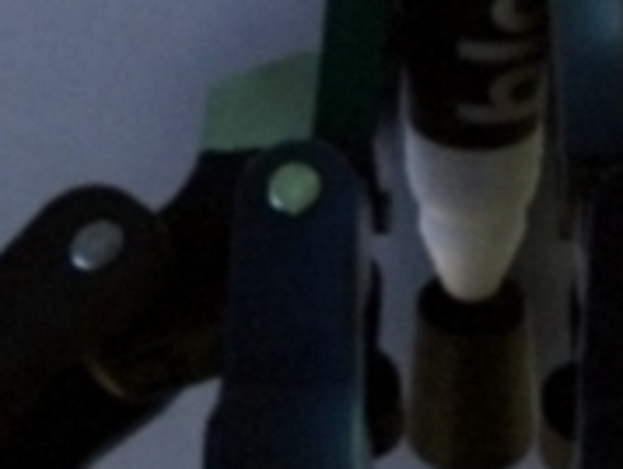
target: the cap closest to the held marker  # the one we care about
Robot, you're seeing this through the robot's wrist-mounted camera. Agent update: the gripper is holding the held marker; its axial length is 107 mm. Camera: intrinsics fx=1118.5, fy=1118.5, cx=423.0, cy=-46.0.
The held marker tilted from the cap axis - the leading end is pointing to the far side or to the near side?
Far side

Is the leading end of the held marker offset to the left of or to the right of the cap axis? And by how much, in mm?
Left, 0.1 mm
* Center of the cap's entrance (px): (471, 303)
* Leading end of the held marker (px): (471, 280)
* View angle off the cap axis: 52 degrees
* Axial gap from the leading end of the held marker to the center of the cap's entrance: 2.7 mm
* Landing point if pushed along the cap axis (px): (470, 295)
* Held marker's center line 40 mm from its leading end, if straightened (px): (474, 23)
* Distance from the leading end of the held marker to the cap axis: 1.6 mm
